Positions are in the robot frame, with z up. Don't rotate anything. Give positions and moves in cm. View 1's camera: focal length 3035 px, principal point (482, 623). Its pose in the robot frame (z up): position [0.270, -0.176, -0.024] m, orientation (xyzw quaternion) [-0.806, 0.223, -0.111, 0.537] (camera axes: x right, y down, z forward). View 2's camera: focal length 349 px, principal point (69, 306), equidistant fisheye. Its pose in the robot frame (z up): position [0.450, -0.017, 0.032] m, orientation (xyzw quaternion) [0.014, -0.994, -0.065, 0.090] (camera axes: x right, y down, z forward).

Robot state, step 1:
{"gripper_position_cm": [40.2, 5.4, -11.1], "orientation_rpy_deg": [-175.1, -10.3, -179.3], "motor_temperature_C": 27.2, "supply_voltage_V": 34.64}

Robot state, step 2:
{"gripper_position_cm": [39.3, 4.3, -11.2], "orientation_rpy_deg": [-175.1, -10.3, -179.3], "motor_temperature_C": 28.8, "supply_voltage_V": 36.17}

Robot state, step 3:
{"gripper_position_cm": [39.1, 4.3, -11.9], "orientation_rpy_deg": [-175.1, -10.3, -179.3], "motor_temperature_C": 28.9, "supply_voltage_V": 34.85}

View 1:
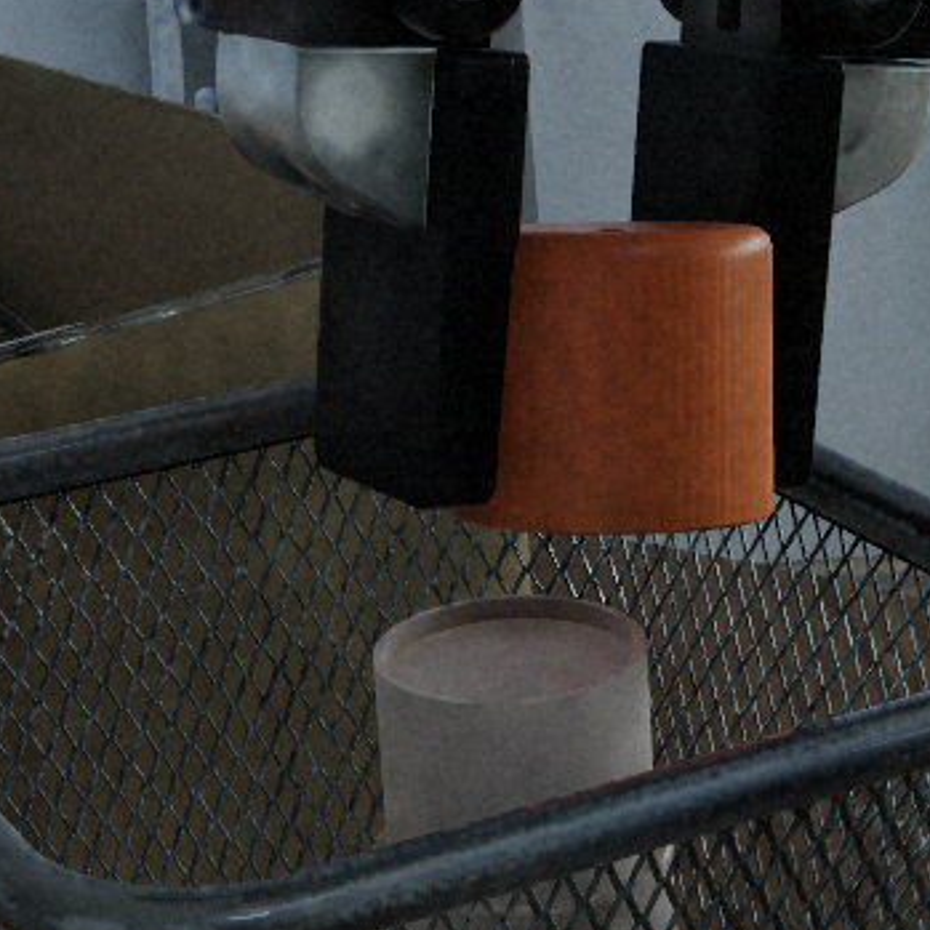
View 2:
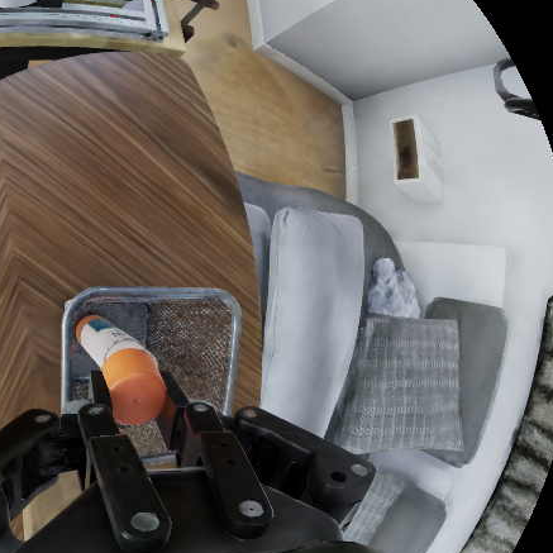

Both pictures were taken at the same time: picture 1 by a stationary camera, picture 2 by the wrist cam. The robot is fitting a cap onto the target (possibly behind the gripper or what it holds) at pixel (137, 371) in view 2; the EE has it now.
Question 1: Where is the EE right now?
[39.1, 4.3, -11.9]
